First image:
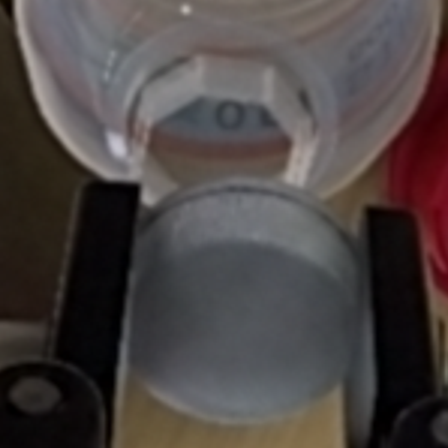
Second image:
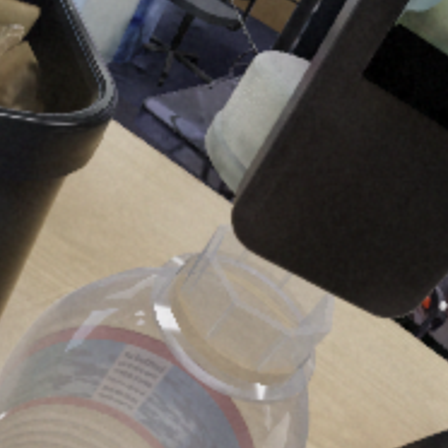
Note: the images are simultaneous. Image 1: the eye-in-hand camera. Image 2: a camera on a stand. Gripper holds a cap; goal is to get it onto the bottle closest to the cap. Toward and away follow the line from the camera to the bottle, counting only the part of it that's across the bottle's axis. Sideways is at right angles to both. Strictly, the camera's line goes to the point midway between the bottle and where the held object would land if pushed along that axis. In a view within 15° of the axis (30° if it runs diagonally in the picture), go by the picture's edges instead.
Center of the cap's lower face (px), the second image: (304, 187)
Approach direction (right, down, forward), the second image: [-0.43, 0.74, 0.52]
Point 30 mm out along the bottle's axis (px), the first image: (211, 301)
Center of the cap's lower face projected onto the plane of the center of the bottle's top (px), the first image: (244, 203)
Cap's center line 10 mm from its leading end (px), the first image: (239, 325)
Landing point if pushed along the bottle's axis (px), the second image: (241, 273)

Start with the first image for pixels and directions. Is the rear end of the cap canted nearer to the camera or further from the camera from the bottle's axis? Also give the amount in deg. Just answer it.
Further, 0.9°

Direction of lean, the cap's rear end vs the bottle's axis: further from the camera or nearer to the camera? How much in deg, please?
Further, 0.9°
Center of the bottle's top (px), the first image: (219, 165)

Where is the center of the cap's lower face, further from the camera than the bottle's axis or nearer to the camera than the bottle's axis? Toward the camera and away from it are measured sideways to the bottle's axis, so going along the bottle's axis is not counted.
Further

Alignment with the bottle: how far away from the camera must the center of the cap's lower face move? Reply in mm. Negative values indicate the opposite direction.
-5.6
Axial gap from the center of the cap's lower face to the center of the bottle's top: 16.4 mm
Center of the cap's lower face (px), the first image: (242, 275)
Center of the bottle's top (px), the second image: (274, 276)
